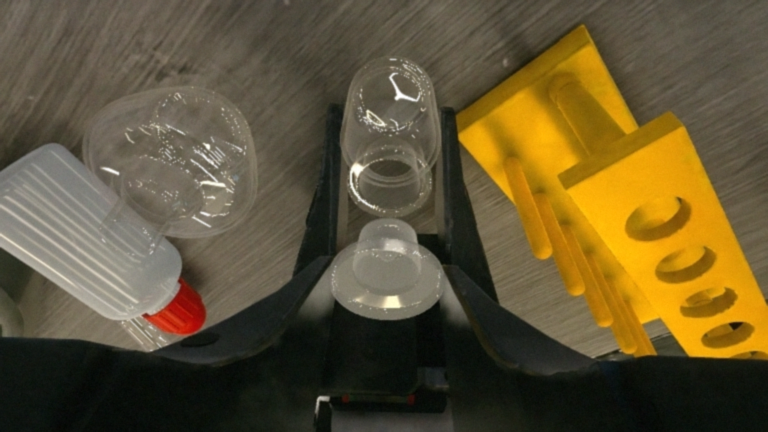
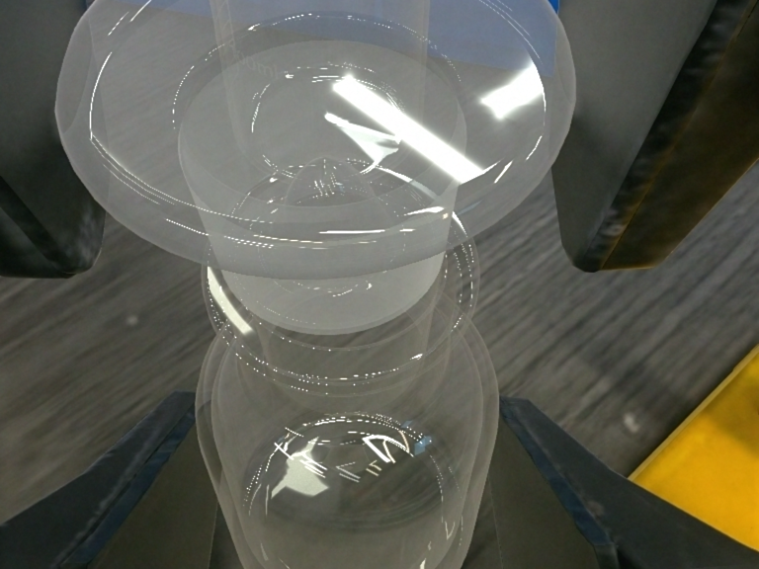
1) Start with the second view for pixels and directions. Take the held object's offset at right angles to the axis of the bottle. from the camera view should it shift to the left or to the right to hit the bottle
to the right
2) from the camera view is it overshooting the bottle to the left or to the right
to the left
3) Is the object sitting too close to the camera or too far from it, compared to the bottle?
Too close
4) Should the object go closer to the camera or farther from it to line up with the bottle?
Farther
